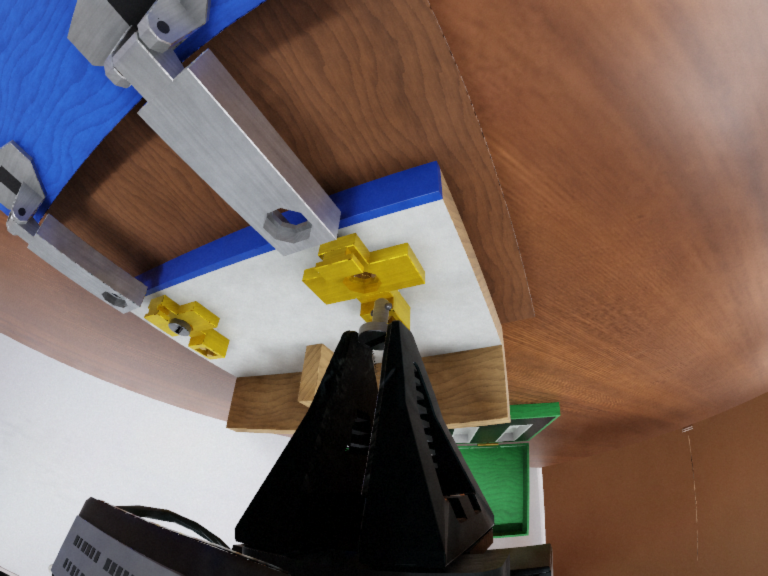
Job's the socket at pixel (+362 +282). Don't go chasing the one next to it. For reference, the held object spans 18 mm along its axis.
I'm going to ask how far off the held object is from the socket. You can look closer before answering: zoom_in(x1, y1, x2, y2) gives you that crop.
zoom_in(320, 240, 460, 380)
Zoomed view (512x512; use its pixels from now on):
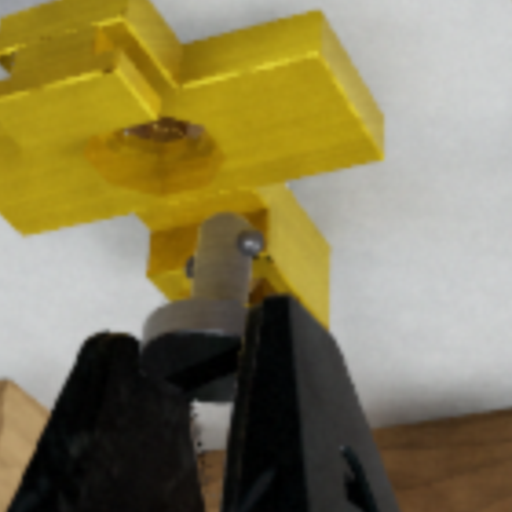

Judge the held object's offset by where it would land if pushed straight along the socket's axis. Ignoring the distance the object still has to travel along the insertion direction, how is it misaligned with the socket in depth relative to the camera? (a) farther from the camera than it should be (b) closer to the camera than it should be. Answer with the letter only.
b

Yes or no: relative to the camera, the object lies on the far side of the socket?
No

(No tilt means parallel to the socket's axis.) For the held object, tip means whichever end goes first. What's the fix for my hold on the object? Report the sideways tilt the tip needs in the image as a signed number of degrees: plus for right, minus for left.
-2°

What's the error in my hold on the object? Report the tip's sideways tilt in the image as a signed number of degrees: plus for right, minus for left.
2°
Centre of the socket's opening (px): (154, 155)
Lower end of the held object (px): (227, 221)
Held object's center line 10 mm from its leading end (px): (218, 300)
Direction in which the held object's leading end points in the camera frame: [0.09, -0.78, 0.62]
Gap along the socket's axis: 9.9 mm
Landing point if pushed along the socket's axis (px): (233, 146)
